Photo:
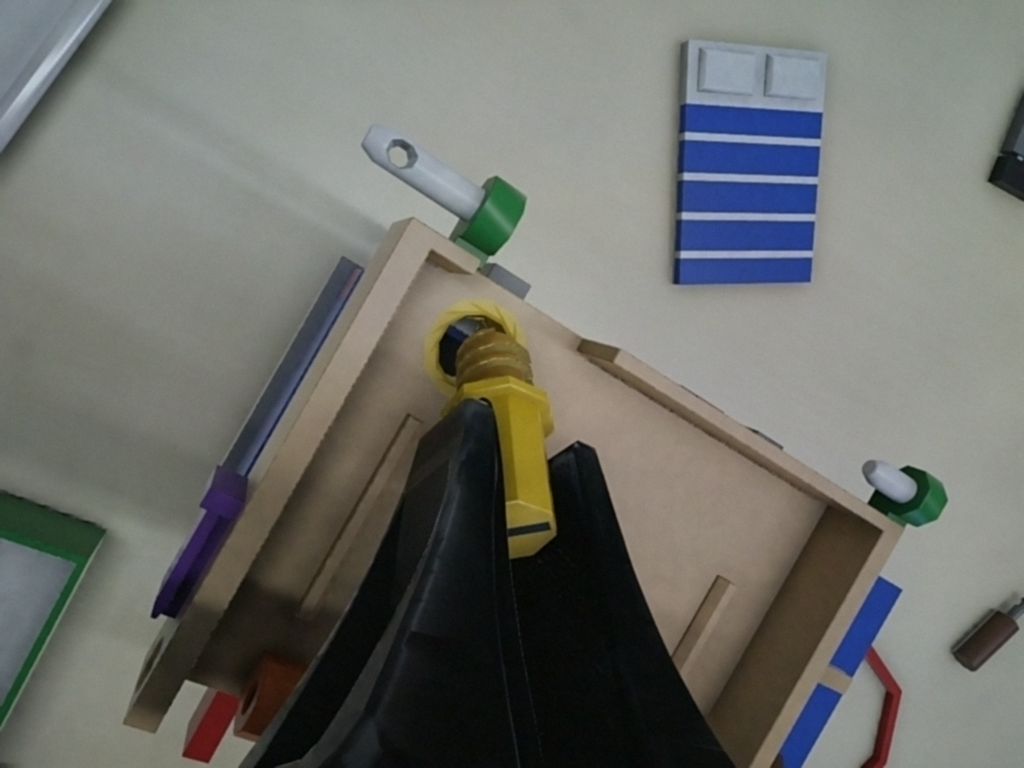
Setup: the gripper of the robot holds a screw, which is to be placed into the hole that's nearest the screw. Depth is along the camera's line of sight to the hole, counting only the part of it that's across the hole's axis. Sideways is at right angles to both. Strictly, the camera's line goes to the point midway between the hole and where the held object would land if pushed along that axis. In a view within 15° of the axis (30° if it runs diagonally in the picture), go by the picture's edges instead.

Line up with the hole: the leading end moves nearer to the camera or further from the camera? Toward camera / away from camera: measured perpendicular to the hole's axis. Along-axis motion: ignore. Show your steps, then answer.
Leading end at [492, 353], hole at [476, 352]
Gap along the axis ≈ 9.9 mm
Pushed straight in, it lands at [481, 348]
Its miss has a component of 3.2 px further from the camera
Scale that way ≈ 3.71 px/mm
Offset = 3.2 / 3.71 = 0.9 mm
So: Nearer
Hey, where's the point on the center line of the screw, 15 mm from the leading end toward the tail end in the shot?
[496, 396]
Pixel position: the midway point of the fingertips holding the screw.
[514, 444]
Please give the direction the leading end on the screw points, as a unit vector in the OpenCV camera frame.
[-0.07, -0.70, 0.71]
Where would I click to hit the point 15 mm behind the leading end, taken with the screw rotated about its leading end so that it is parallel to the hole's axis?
[510, 361]
